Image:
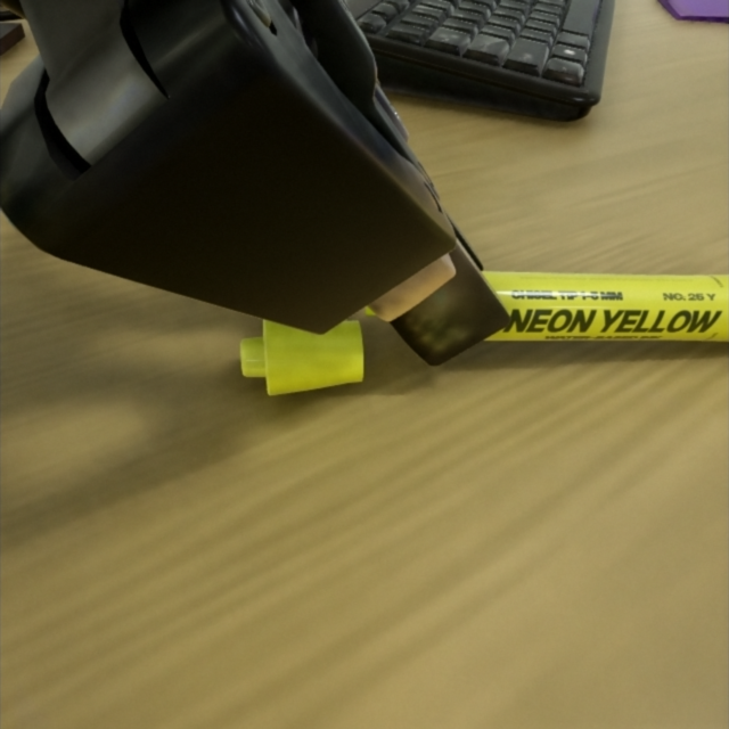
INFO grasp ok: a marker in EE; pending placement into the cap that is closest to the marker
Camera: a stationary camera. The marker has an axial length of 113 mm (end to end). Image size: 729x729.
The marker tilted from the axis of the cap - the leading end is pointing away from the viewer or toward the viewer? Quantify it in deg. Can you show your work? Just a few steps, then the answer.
Leading end at [365, 306]
50 mm back along its center line: [560, 308]
If it were straight, that would be at [565, 297]
The difference has a component of 5.1 px away from the viewer
At about 1.79 px/mm, that's 5.1 / 1.79 = 2.8 mm
Its rear end leans asin(2.8 / 50) = 3° that way, so its leading end points toward the viewer
=> 3° toward
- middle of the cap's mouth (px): [359, 351]
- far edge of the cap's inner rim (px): [356, 350]
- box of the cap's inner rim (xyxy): [356, 324, 362, 377]
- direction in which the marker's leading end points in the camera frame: [-0.98, 0.01, -0.18]
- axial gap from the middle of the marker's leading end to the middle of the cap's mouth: 1.7 mm
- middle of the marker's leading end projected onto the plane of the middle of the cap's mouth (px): [358, 307]
